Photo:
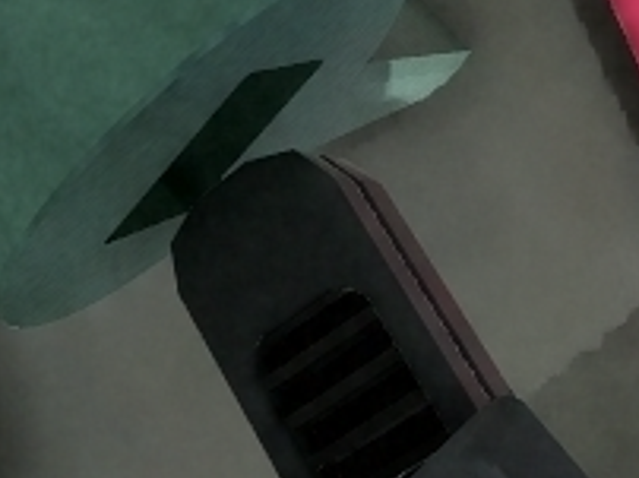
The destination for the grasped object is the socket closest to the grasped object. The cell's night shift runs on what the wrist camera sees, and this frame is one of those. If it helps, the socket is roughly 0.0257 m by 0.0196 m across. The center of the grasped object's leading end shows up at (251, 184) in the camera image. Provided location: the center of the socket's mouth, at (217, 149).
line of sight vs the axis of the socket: 76°
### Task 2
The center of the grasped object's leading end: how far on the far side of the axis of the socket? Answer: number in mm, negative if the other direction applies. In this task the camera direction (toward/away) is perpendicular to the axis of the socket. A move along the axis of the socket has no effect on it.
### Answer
0.3
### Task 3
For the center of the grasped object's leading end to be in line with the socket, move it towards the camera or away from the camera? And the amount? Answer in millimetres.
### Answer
towards, 0.3 mm
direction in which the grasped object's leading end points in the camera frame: [-0.50, -0.83, 0.27]
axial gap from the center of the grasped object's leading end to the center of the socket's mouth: 5.2 mm
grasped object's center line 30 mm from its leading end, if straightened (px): (443, 395)
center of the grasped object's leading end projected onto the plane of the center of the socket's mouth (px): (218, 148)
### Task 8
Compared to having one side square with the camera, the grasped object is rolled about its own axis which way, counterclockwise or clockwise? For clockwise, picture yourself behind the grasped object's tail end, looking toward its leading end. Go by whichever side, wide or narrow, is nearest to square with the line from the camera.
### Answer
counterclockwise
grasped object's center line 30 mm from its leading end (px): (396, 430)
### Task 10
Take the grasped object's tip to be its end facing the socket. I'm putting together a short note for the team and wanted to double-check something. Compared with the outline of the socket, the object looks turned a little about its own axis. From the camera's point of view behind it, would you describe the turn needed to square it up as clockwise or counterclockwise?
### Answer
Counterclockwise
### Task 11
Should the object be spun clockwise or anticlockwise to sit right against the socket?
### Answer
anticlockwise
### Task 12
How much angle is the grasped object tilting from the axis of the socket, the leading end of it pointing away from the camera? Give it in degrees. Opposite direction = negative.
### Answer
7
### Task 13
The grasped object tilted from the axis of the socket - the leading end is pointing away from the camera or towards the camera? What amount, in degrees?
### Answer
away, 7°
